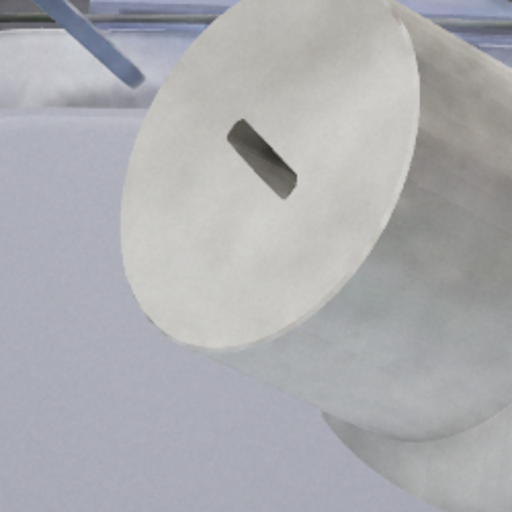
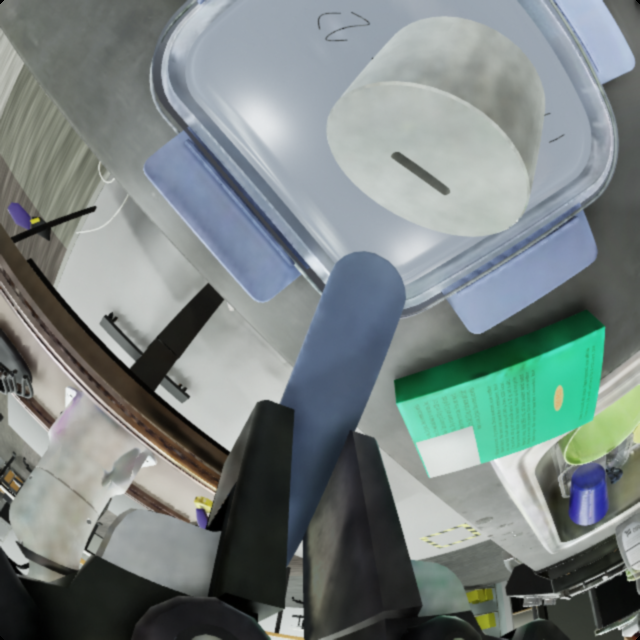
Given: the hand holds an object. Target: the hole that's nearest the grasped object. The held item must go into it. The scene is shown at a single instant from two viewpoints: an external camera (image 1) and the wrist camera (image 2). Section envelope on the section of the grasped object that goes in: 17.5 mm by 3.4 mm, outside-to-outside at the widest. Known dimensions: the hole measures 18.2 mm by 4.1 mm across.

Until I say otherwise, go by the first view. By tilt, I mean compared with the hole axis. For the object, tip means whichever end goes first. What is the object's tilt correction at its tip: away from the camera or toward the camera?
The tip needs 5.7° toward the camera.
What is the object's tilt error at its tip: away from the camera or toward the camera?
The tip is off by 5.7° away from the camera.
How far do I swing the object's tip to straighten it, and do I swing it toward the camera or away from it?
5.7°, toward the camera
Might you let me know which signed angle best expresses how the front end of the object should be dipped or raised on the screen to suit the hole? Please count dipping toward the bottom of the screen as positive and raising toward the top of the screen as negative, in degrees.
-8.9°
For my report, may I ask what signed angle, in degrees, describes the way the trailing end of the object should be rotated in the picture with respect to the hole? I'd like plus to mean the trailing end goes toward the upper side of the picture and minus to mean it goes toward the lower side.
-8.9°
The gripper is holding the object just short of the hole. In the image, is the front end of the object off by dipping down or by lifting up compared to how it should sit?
down
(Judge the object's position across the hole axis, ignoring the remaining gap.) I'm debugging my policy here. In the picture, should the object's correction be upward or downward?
Downward
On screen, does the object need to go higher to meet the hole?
No
